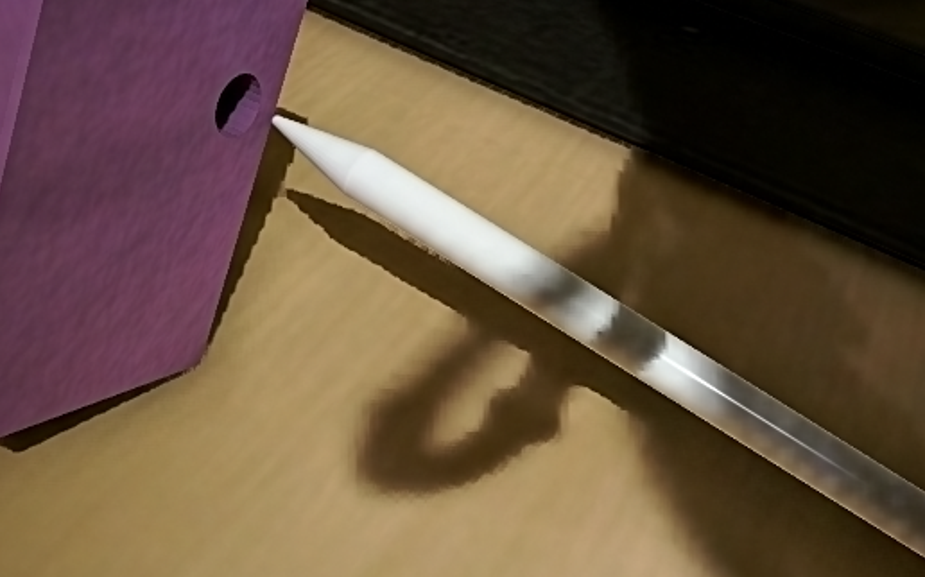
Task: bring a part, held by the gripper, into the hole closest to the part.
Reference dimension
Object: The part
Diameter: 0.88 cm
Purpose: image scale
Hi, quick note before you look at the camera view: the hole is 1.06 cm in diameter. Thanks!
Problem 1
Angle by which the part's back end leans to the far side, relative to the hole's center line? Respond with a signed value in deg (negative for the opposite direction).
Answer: 5
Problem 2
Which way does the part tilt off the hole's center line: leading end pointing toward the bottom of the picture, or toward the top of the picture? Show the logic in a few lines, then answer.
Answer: Leading end at x=273, y=118
50 mm back along its center line: x=531, y=279
If it were straight, that would be at x=550, y=235
The difference has a component of 48.9 px toward the bottom of the picture
At about 6.27 px/mm, that's 48.9 / 6.27 = 7.8 mm
Its back end leans asin(7.8 / 50) = 9° that way, so its leading end points toward the top of the picture
Final answer: up
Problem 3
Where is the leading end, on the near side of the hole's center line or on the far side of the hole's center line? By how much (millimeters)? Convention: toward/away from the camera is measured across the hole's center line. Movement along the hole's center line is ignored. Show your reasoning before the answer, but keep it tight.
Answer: Leading end at x=273, y=118, hole at x=239, y=106
Gap along the axis ≈ 2.3 mm
Pushed straight in, it lands at x=261, y=113
Its miss has a component of 23.6 px to the far side
Scale that way ≈ 3.66 px/mm
Offset = 23.6 / 3.66 = 6.4 mm
Final answer: far side, 6.4 mm
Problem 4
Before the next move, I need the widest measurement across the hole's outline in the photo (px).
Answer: 68 px
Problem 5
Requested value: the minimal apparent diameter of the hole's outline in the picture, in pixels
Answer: 41 px
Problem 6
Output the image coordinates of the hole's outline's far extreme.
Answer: x=257, y=113
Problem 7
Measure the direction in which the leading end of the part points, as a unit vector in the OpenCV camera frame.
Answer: [-0.85, -0.53, 0.03]
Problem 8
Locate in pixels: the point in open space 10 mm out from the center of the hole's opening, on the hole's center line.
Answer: x=294, y=129
